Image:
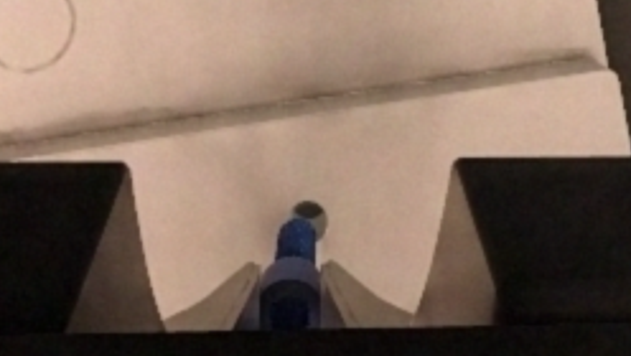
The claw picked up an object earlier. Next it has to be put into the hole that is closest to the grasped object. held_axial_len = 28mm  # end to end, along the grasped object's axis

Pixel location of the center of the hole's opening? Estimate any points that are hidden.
[307, 222]
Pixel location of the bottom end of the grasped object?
[297, 236]
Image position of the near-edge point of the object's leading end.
[299, 216]
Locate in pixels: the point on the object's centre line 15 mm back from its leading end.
[293, 274]
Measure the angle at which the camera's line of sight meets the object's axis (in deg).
26.2
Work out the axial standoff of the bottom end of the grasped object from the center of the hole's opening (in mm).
3.6
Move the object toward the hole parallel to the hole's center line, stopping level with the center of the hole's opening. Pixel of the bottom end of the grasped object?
[298, 229]
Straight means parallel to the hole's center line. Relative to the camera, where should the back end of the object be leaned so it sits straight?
Toward the camera
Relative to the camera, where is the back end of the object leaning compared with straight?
Away from the camera
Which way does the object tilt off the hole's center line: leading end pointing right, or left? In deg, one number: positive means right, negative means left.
0.0
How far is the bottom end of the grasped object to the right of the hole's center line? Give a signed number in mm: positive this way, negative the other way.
-1.8
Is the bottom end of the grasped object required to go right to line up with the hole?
Yes
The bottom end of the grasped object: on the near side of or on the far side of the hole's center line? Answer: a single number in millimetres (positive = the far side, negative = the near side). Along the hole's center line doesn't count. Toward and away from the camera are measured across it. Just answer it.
+1.6
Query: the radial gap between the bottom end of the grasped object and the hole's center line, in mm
2.4
